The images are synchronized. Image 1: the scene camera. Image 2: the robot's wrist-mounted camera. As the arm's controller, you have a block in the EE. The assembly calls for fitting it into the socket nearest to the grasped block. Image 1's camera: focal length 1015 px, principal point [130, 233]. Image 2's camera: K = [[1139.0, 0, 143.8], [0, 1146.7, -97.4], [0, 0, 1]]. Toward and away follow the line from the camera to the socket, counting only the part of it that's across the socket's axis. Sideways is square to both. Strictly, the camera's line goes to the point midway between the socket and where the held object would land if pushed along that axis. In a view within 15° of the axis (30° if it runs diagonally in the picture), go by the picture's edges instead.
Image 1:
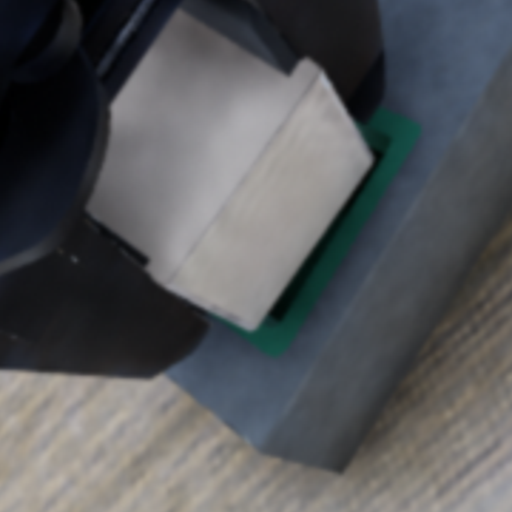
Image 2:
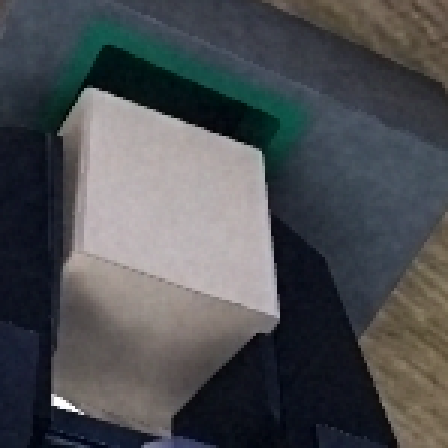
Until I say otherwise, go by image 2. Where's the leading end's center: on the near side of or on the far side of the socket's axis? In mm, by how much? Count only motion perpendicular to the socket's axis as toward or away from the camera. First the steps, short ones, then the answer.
Image 2: leading end at [134, 179], socket at [152, 157]
Image 1: leading end at [233, 196], socket at [257, 191]
Let g be the gap along the axis, d the offset away from image 2's camera, and s the offset to the right in image 2
s ≈ -2.7 mm
In image 2 it looks 3.3 mm out along the axis: 0.55 g + 0.84 d + 0.01 s = 3.3
In image 1 it looks 2.5 mm out along the axis: 0.59 g - 0.72 d + 0.37 s = 2.5
Solving: g = 6.0 mm, d = 0.0 mm
Final answer: 0.0 mm

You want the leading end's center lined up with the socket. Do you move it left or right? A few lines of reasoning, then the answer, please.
Leading end at [134, 179], socket at [152, 157]
Gap along the axis ≈ 6.0 mm
Pushed straight in, it lands at [135, 157]
Its miss has a component of 16.7 px left
Scale that way ≈ 6.25 px/mm
Offset = 16.7 / 6.25 = 2.7 mm
Final answer: right

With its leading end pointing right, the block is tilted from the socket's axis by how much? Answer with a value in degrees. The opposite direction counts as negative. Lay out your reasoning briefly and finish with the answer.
Leading end at [134, 179]
20 mm back along its center line: [133, 287]
If it were straight, that would be at [132, 263]
The difference has a component of 1.1 px right
At about 7.17 px/mm, that's 1.1 / 7.17 = 0.2 mm
Its back end leans asin(0.2 / 20) = 1° that way, so its leading end points left
Final answer: -1

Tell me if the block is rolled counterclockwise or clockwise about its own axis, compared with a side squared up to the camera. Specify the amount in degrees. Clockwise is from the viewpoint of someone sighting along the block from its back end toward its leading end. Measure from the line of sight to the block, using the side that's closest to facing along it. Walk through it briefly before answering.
Across its leading end, its midline runs from [46, 147] to [219, 209]
Square to the camera, that would run from [38, 177] to [231, 180]
So it's rolled about 26° clockwise
Final answer: clockwise, 26°

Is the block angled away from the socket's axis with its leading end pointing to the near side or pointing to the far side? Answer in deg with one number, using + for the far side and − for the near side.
-13

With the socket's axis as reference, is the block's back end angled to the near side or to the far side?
far side

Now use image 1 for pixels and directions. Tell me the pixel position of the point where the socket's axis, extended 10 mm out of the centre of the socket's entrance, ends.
[222, 169]

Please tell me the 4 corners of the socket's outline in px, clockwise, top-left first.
[241, 66], [394, 138], [274, 332], [138, 237]

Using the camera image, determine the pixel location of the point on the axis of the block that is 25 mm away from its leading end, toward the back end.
[170, 132]

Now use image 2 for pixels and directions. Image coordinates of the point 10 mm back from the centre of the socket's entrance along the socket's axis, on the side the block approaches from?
[152, 194]

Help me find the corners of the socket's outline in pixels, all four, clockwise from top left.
[103, 41], [284, 120], [197, 264], [23, 192]

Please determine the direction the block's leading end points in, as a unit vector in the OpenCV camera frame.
[0.01, -0.55, 0.83]

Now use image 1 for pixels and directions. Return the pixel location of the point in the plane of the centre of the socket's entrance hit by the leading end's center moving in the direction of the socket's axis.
[254, 208]

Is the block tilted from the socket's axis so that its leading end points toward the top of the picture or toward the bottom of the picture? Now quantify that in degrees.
down, 6°
